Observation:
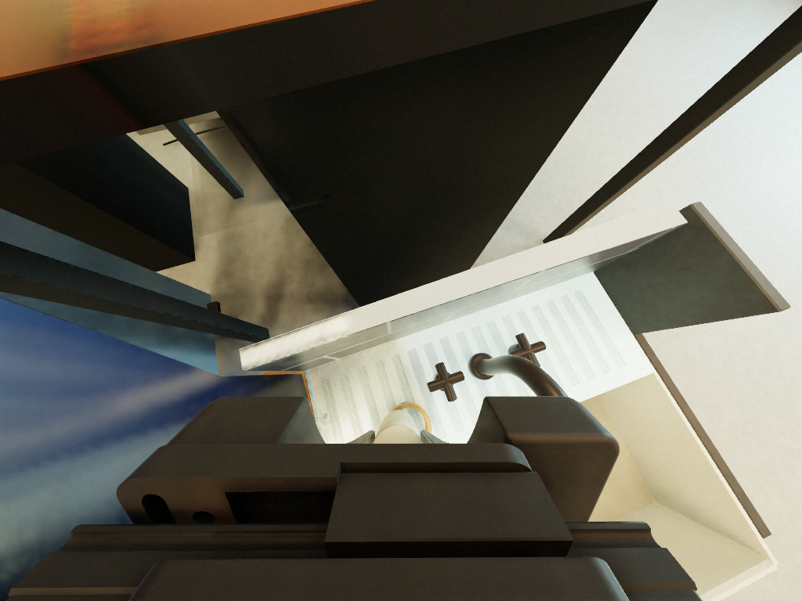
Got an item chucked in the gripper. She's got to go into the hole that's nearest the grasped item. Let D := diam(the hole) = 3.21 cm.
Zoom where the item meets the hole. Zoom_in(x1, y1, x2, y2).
zoom_in(340, 380, 440, 480)
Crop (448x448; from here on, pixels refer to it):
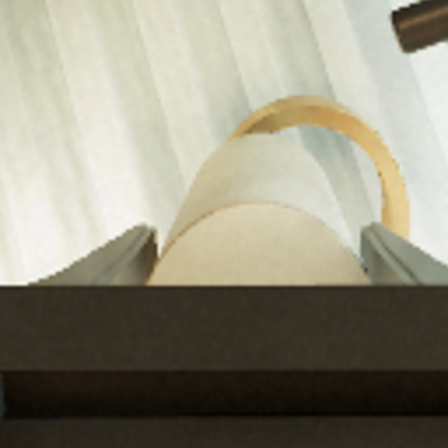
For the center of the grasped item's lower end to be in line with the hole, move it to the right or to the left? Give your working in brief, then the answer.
Leading end at x=260, y=215, hole at x=308, y=215
Gap along the axis ≈ 3.7 mm
Pushed straight in, it lands at x=260, y=211
Its miss has a component of 48.5 px to the left
Scale that way ≈ 5.03 px/mm
Offset = 48.5 / 5.03 = 9.6 mm
Final answer: Right
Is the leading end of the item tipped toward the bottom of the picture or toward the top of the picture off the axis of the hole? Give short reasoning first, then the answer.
Leading end at x=260, y=215
50 mm back along its center line: x=259, y=271
If it were straight, that would be at x=259, y=295
The difference has a component of 22.9 px toward the top of the picture
At about 7.64 px/mm, that's 22.9 / 7.64 = 3.0 mm
Its back end leans asin(3.0 / 50) = 3° that way, so its leading end points toward the bottom of the picture
Final answer: Down
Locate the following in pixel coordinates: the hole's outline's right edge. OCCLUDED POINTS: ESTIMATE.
x=390, y=215
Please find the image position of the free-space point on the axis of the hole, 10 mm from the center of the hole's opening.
x=311, y=227
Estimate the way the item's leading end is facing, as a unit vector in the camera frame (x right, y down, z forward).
[-0.01, 0.35, 0.94]
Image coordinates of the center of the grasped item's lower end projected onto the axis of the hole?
x=309, y=219
